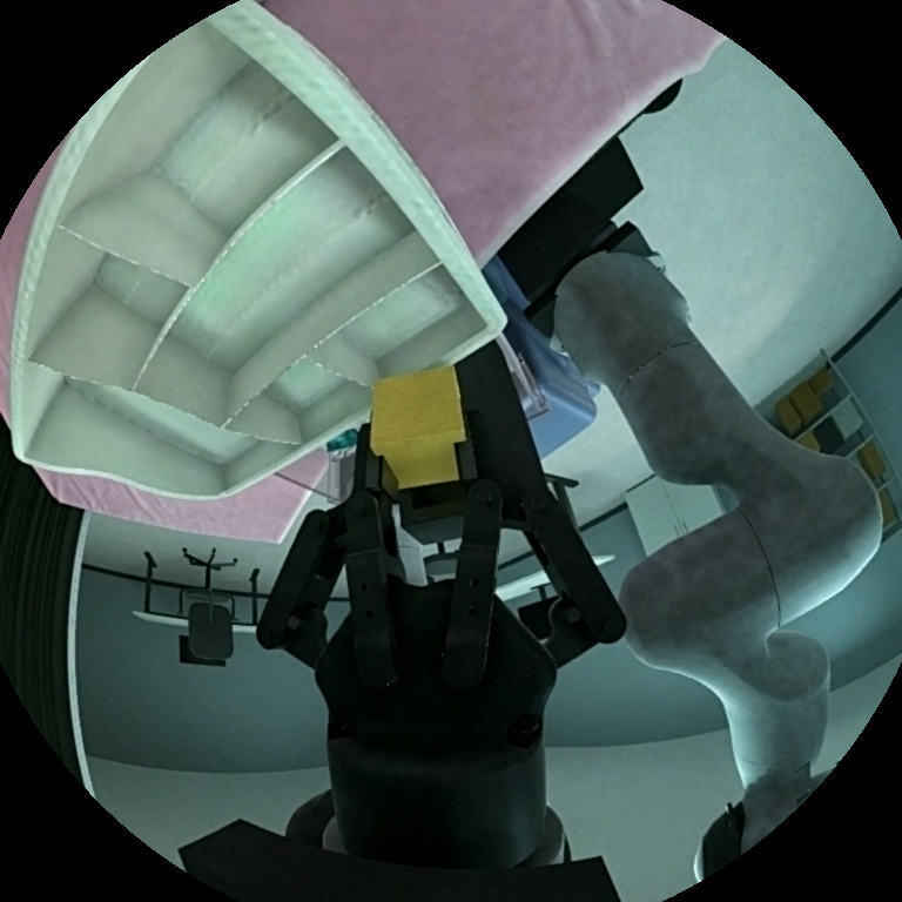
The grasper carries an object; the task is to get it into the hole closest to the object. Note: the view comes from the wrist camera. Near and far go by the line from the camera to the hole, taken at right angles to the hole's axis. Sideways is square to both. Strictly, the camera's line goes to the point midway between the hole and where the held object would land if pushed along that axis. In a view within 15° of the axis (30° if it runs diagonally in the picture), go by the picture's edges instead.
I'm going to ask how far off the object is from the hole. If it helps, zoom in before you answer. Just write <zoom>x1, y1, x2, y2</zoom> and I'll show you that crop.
<zoom>350, 360, 550, 560</zoom>
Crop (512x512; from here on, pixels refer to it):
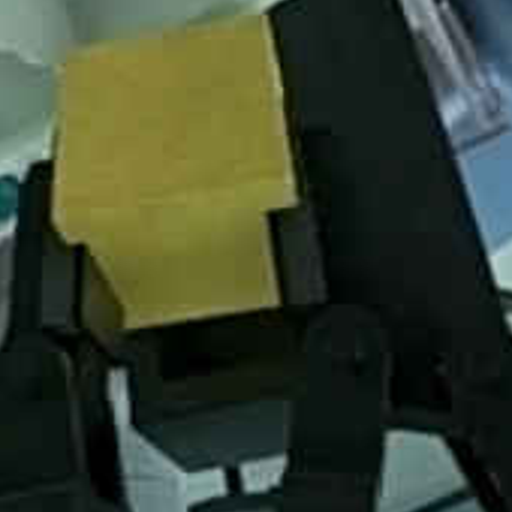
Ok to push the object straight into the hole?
Not yet. Tilt the object's tail end 5° to the left, pivoting on its leading end. Roll it 2° anticlockwise, as seen from its tail end. Then push it straight in.
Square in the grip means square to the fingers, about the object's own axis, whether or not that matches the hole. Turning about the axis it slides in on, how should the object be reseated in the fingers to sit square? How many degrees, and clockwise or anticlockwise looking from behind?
4 degrees clockwise
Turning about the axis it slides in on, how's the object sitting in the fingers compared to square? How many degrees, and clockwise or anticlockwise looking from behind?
4 degrees anticlockwise
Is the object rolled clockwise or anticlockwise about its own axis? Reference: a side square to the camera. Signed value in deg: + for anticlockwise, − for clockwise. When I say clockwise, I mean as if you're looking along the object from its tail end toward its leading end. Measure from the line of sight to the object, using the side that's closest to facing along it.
-13
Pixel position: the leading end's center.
(210, 232)
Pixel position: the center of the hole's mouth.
(238, 280)
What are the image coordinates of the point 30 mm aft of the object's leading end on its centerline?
(172, 129)
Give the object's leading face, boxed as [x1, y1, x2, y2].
[118, 143, 317, 331]
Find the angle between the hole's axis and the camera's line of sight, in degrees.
30°
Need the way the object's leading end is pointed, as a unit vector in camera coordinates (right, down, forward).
[0.15, 0.54, 0.83]
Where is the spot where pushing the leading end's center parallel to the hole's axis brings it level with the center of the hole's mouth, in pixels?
(236, 280)
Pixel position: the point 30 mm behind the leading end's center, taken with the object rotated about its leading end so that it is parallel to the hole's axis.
(160, 140)
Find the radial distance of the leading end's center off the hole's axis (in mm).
1 mm
